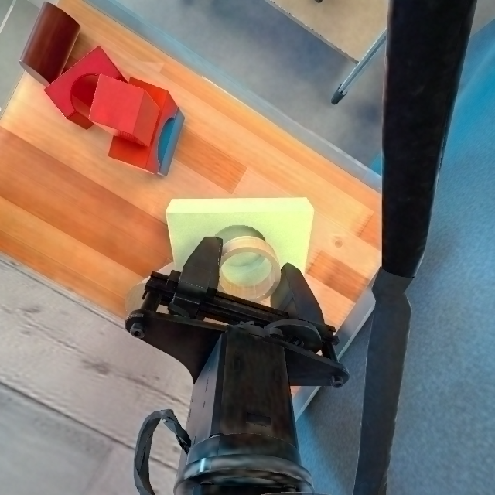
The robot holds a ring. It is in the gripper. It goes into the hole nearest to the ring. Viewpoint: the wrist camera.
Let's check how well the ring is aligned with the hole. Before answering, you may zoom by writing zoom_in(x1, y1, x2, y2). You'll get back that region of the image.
zoom_in(190, 180, 330, 320)
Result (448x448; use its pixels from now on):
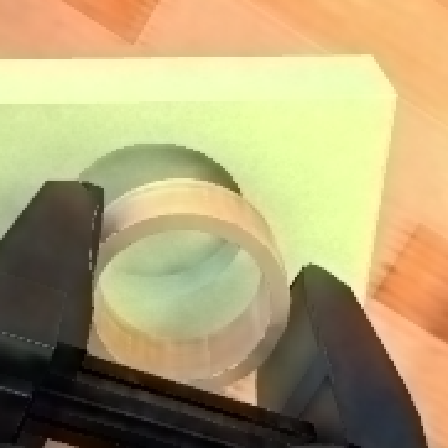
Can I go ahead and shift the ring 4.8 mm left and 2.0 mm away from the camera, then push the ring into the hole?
No. Tilt the ring's rear end 5.8 deg away from the camera, pivoting on its leading end. Then make that move, and push it straight in.
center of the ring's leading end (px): [180, 269]
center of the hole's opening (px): [154, 225]
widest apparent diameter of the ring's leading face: 200 px
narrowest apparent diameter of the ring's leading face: 173 px
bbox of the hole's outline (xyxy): [61, 142, 246, 298]
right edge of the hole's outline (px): [246, 219]
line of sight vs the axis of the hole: 32.8 deg
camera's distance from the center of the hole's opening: 18.8 cm
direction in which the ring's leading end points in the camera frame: [-0.03, -0.44, 0.90]
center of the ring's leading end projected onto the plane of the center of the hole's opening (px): [175, 216]
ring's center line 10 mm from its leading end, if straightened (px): [182, 299]
